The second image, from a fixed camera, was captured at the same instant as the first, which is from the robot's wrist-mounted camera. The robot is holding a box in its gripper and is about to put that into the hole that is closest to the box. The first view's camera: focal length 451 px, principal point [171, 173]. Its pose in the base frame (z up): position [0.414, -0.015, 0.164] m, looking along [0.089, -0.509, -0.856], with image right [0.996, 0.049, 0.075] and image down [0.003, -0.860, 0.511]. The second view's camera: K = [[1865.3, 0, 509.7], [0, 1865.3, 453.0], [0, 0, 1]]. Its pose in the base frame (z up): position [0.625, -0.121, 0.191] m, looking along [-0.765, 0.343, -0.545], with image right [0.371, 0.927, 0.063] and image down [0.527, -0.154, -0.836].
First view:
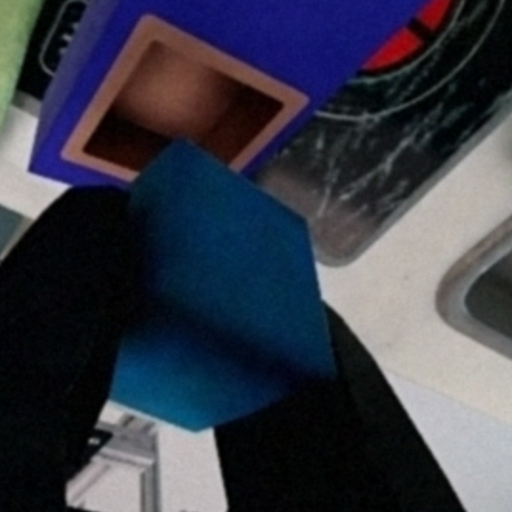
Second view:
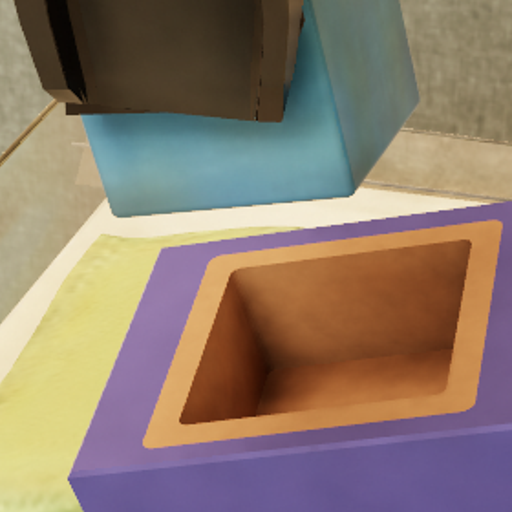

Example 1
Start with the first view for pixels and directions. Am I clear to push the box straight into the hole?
Not yet. Swing the box's back end 8° right and 6° away from the camera, pivoting on its leading end. Turn it 6° counterclockwise, as seen from its back end. Then guide it straight in.
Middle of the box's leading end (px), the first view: [192, 222]
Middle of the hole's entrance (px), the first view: [180, 129]
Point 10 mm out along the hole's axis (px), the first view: [184, 161]
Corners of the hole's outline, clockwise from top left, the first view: [152, 36], [287, 105], [200, 194], [80, 152]
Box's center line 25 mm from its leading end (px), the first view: [184, 349]
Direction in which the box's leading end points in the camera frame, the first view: [0.08, -0.67, 0.74]
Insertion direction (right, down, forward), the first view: [-0.06, -0.74, 0.67]
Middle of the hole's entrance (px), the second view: [331, 328]
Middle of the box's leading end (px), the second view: [273, 160]
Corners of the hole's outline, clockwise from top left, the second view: [231, 269], [473, 237], [445, 395], [177, 425]
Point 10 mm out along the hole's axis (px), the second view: [309, 264]
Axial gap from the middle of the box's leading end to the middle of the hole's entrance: 25.7 mm
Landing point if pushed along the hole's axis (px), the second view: [330, 330]
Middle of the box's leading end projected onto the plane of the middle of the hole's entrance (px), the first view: [182, 130]
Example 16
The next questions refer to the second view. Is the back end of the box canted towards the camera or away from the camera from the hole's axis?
Away
